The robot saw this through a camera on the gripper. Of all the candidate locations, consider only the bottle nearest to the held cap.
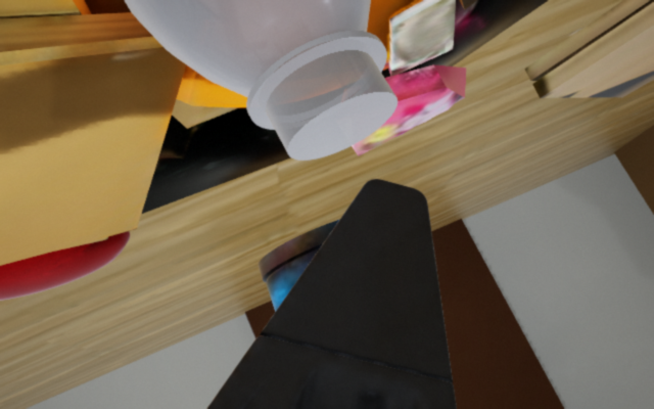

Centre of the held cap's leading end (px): (333, 240)
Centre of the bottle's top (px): (342, 128)
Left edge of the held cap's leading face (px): (260, 268)
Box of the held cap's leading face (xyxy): [258, 206, 407, 270]
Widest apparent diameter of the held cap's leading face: 160 px
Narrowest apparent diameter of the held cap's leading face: 33 px
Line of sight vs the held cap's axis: 78 degrees
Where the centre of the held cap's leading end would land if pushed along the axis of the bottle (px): (291, 151)
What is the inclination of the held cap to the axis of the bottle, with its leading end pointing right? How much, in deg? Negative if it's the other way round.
+5
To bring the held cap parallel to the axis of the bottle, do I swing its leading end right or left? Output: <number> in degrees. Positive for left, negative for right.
+5
